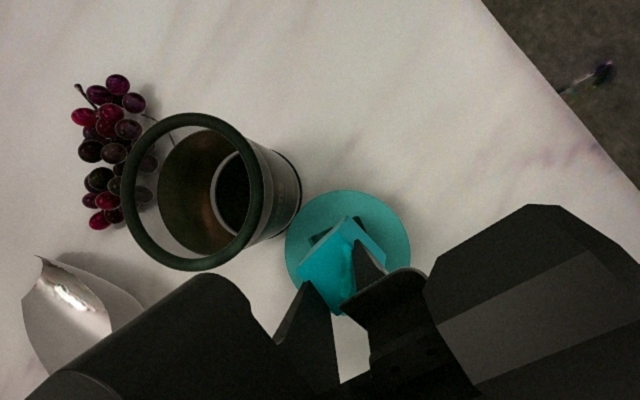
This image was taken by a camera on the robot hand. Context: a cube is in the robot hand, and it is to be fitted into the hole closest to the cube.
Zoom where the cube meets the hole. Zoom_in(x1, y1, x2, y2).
zoom_in(290, 180, 450, 340)
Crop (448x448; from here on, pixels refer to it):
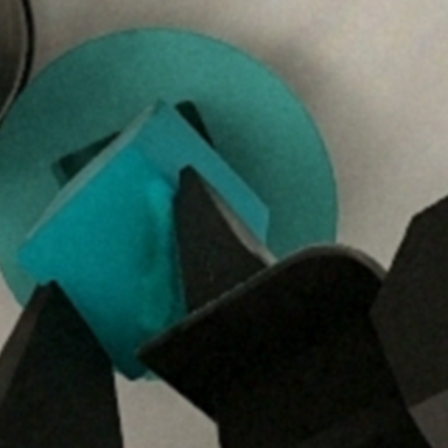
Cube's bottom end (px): (162, 200)
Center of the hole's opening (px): (153, 205)
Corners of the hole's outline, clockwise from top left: (49, 163), (191, 97), (263, 248), (116, 309)
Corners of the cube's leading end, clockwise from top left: (59, 190), (162, 93), (274, 211), (162, 303)
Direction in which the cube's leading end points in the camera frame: [0.30, -0.15, 0.94]
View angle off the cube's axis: 23°
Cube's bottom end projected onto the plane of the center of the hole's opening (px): (165, 194)
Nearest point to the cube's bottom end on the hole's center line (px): (149, 212)
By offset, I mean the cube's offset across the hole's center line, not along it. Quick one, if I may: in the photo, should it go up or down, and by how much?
Down, 3 mm
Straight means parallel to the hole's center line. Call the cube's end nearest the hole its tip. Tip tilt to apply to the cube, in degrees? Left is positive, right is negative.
+7°
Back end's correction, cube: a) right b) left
a
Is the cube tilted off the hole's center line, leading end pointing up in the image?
Yes
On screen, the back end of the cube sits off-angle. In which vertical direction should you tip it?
Up
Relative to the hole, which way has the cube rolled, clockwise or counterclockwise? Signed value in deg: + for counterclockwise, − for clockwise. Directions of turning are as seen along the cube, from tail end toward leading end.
18
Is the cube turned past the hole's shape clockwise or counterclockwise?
counterclockwise
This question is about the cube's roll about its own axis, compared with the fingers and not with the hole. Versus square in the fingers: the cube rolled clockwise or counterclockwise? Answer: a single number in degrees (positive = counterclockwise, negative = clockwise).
6
